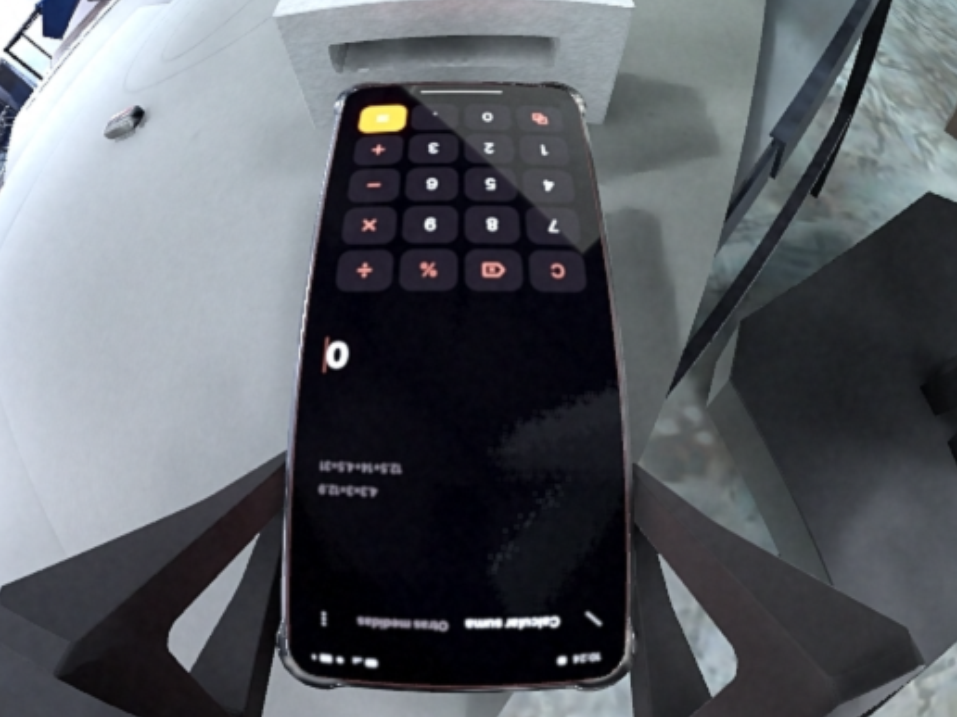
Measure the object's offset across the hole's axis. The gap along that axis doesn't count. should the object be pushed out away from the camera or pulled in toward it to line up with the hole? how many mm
pushed out away from the camera, 1.8 mm

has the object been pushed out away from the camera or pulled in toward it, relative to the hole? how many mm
pulled in toward the camera, 1.8 mm

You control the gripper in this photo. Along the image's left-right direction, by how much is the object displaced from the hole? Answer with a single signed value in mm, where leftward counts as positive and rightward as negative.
-5.5 mm

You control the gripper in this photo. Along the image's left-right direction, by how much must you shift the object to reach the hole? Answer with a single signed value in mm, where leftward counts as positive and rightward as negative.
+5.5 mm

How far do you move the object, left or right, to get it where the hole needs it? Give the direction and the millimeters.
5.5 mm left
